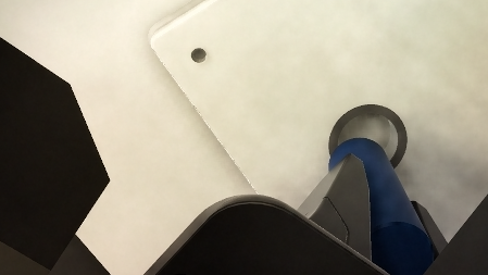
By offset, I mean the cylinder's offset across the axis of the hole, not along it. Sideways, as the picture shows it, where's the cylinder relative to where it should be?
Too far left
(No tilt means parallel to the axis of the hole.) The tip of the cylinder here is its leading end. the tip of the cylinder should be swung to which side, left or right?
left
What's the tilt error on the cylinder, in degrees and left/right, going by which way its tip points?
4° right
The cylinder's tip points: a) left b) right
b
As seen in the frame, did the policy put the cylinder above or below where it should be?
Below
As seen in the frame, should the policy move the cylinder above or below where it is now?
Above
